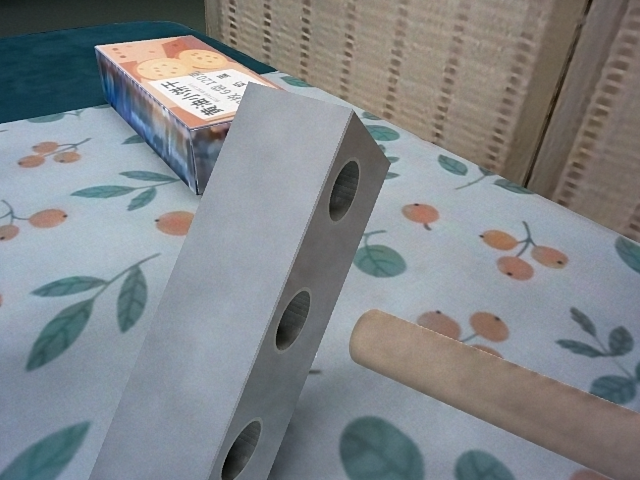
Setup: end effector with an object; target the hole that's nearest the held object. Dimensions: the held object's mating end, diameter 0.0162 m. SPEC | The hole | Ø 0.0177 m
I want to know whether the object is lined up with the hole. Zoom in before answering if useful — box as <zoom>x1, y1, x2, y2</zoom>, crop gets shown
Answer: <zoom>200, 150, 530, 480</zoom>
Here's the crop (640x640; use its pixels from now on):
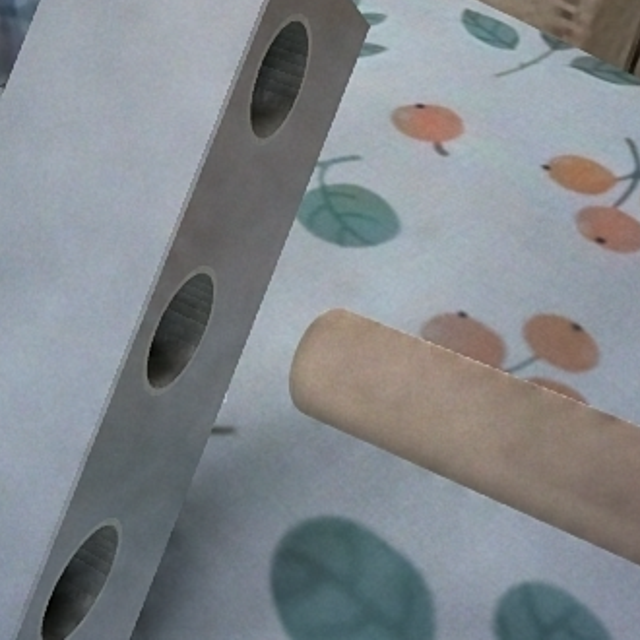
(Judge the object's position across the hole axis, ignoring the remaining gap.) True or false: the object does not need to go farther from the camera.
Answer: True
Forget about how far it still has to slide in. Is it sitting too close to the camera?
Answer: No
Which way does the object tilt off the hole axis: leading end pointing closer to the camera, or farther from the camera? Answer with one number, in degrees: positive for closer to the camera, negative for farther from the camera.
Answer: -1
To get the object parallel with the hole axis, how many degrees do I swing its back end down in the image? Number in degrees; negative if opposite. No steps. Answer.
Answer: +1
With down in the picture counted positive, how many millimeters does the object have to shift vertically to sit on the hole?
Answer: 4.4 mm
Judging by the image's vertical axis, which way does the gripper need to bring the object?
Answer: Down
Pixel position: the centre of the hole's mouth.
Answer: (181, 330)
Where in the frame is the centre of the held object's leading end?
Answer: (299, 350)
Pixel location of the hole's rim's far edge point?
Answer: (201, 338)
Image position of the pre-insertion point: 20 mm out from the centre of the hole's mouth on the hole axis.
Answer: (307, 388)
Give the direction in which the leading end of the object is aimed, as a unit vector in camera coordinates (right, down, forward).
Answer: [-0.87, -0.31, 0.38]
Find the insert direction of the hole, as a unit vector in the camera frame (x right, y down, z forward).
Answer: [-0.87, -0.33, 0.37]
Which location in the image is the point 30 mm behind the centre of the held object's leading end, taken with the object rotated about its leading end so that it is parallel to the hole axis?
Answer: (498, 439)
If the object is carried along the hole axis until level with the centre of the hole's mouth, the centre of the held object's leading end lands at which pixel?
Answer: (212, 311)
